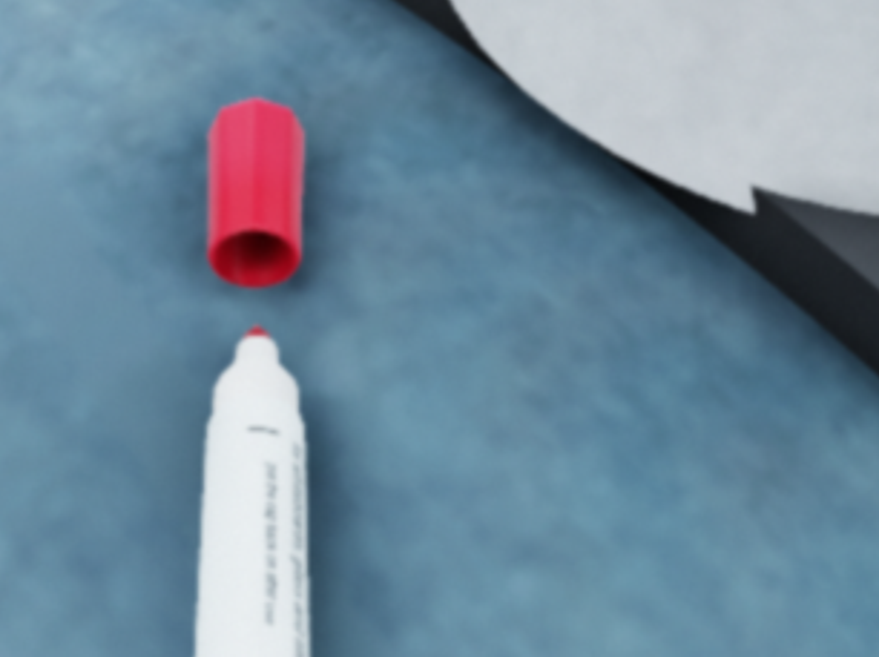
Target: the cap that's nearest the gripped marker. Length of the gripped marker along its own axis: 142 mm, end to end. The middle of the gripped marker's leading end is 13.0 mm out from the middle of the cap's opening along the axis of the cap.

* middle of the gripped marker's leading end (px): (257, 329)
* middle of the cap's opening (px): (254, 258)
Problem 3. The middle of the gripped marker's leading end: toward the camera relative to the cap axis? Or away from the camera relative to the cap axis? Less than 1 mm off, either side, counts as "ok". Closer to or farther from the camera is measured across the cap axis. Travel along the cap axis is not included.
away
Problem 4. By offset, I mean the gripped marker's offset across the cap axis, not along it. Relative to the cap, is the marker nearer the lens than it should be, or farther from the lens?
Farther
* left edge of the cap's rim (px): (213, 258)
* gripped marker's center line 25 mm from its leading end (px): (255, 427)
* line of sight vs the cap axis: 47°
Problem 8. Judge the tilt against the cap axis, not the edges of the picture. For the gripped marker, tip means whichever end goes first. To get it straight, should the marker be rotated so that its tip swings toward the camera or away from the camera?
Toward the camera
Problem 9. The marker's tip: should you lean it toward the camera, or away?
toward
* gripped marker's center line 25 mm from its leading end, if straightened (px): (255, 455)
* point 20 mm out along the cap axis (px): (252, 351)
